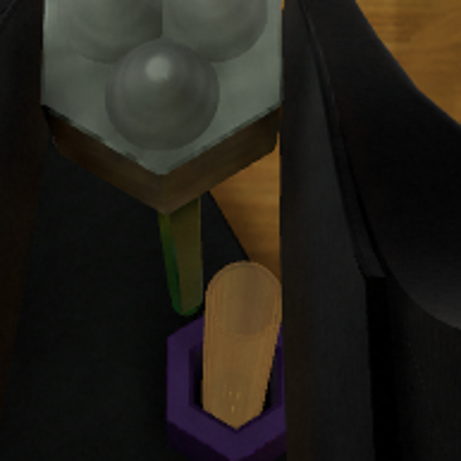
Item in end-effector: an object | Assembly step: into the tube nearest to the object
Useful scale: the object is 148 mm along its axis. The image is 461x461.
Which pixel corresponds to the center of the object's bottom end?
(186, 302)
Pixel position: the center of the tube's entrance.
(244, 300)
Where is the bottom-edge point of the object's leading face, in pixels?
(186, 316)
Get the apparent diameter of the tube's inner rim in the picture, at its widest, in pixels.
68 px
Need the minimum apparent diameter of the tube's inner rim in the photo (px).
65 px
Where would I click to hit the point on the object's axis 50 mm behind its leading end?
(181, 245)
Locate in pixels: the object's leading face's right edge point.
(200, 302)
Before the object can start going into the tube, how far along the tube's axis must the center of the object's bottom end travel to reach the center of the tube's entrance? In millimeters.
Unclear from nearly end-on: roughly 0 to 24 mm. A look from the side would settle it.
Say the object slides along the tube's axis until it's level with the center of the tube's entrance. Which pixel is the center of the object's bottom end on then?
(186, 305)
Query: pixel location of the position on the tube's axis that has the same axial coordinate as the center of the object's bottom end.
(245, 298)
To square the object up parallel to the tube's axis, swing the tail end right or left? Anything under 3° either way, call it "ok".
ok
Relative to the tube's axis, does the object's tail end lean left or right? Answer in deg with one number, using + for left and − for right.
1
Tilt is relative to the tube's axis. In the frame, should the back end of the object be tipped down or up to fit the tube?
up
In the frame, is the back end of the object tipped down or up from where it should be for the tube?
down
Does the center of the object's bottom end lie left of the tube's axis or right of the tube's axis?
Left
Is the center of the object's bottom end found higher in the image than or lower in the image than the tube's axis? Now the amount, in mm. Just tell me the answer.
Lower, 0.7 mm
